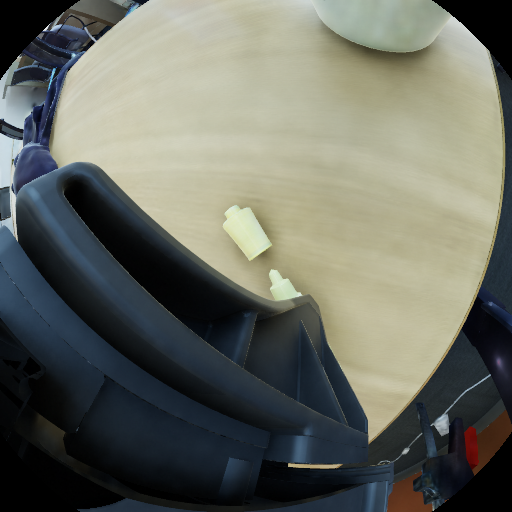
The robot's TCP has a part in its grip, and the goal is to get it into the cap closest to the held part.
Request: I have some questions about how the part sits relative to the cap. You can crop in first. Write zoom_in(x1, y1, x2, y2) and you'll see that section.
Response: zoom_in(210, 220, 310, 320)
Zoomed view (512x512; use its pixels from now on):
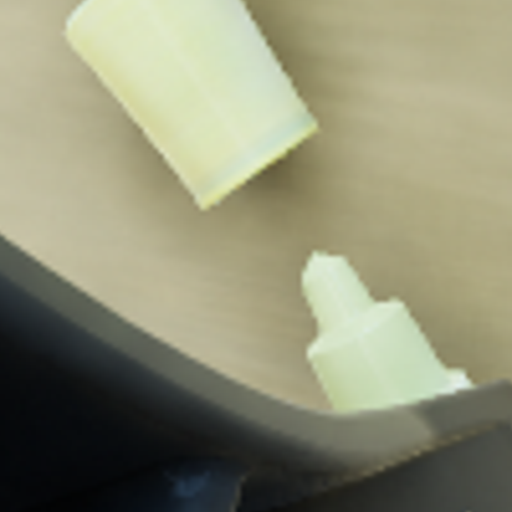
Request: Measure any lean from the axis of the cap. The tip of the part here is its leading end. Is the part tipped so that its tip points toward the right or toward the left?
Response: Its tip points toward the right.
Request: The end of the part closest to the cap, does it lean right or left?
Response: It leans right.
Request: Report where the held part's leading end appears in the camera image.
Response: [312, 253]
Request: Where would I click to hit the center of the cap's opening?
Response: [261, 169]
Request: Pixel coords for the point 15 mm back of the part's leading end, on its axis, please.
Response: [381, 375]
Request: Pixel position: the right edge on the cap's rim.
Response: [309, 136]
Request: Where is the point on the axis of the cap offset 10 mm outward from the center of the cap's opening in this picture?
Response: [314, 244]
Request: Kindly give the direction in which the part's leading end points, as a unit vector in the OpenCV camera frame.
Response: [-0.49, -0.87, 0.03]
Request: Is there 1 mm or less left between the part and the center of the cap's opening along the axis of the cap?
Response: No
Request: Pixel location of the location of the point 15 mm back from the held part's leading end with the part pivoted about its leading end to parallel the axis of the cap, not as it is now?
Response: [392, 368]
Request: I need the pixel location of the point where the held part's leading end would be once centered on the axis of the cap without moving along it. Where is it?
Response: [315, 246]
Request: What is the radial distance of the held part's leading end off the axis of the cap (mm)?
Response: 5.0 mm
